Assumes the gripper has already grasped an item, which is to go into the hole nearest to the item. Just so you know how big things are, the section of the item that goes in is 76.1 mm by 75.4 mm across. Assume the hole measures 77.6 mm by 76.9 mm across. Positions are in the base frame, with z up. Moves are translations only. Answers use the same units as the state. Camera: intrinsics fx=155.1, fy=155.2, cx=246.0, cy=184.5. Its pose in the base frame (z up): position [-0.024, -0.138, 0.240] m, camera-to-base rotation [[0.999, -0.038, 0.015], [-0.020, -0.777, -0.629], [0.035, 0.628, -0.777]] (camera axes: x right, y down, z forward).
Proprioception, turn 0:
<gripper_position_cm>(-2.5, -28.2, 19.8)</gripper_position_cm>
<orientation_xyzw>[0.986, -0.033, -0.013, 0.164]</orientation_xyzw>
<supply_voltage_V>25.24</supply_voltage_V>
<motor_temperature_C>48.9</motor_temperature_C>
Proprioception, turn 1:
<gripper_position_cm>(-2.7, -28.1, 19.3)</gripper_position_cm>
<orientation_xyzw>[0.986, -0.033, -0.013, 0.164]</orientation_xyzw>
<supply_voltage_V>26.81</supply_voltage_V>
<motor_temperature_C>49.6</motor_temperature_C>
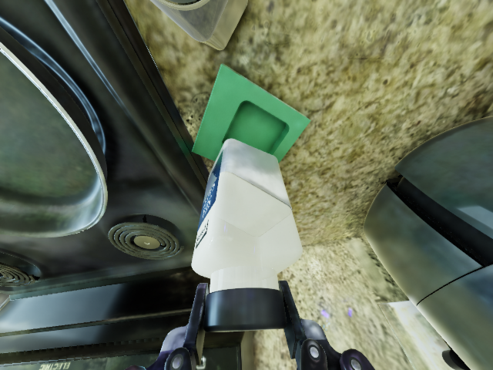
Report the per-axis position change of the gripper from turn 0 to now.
(-0.2, 0.1, -0.5)
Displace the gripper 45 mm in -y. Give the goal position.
(-2.7, -32.6, 19.3)
